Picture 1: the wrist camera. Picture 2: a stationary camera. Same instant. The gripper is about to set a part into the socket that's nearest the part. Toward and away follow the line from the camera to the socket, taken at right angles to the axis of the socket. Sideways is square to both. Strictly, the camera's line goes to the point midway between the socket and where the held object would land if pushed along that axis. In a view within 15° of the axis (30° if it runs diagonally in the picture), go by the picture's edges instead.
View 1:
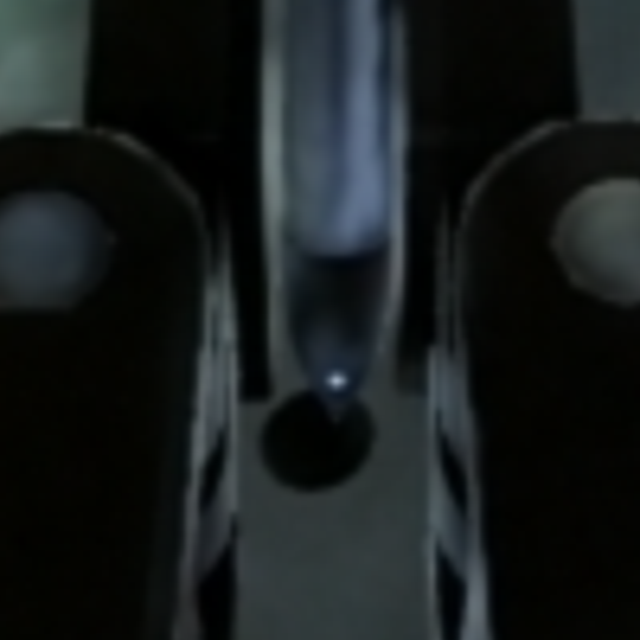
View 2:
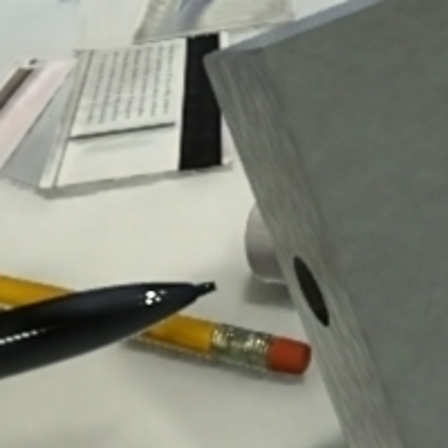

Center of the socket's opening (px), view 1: (316, 438)
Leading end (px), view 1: (337, 411)
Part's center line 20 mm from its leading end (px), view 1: (336, 272)
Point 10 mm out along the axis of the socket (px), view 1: (283, 381)
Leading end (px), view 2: (215, 285)
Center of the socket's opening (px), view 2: (311, 291)
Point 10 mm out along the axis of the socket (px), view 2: (239, 324)
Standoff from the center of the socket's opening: 11 mm
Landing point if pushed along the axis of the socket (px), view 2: (290, 252)
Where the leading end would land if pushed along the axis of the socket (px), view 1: (370, 470)
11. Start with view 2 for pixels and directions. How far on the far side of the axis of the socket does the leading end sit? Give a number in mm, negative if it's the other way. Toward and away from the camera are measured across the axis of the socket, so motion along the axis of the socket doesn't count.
1
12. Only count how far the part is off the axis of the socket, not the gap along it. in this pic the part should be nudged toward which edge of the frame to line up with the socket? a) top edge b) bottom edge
b
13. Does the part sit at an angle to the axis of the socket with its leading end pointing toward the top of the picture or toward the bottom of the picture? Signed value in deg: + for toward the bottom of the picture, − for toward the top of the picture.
9
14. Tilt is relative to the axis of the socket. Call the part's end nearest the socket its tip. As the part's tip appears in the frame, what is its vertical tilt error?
Tip tilted down
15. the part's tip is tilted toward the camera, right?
yes
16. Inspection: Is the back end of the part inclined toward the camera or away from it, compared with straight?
The back end is inclined 12° away from the camera.
